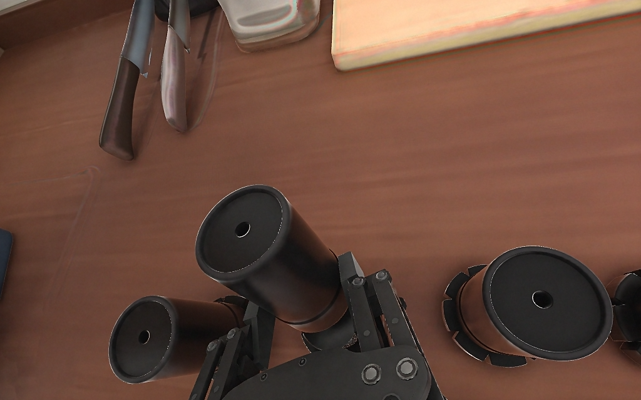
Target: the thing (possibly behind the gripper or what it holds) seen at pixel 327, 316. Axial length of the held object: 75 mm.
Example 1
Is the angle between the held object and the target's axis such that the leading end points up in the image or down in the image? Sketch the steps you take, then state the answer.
Leading end at (314, 291)
50 mm back along its center line: (271, 254)
If it were straight, that would be at (279, 276)
The difference has a component of 19.6 px up in the image
At about 2.44 px/mm, that's 19.6 / 2.44 = 8.0 mm
Its back end leans asin(8.0 / 50) = 9° that way, so its leading end points down in the image
Final answer: Down

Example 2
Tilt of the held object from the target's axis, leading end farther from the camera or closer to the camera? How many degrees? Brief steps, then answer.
Leading end at (314, 291)
50 mm back along its center line: (271, 254)
If it were straight, that would be at (279, 276)
The difference has a component of 15.1 px farther from the camera
At about 2.13 px/mm, that's 15.1 / 2.13 = 7.1 mm
Its back end leans asin(7.1 / 50) = 8° that way, so its leading end points closer to the camera
Final answer: 8° closer

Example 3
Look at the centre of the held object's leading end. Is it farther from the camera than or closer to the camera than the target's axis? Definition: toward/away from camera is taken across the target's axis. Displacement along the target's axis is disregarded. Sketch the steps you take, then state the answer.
Leading end at (314, 291), target at (327, 316)
Gap along the axis ≈ 10.7 mm
Pushed straight on, it lands at (320, 293)
Its miss has a component of 13.1 px farther from the camera
Scale that way ≈ 1.67 px/mm
Offset = 13.1 / 1.67 = 7.8 mm
Final answer: Farther
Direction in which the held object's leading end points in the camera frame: [0.36, 0.55, 0.75]
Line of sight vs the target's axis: 15°
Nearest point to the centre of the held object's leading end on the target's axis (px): (322, 315)
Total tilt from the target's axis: 12°
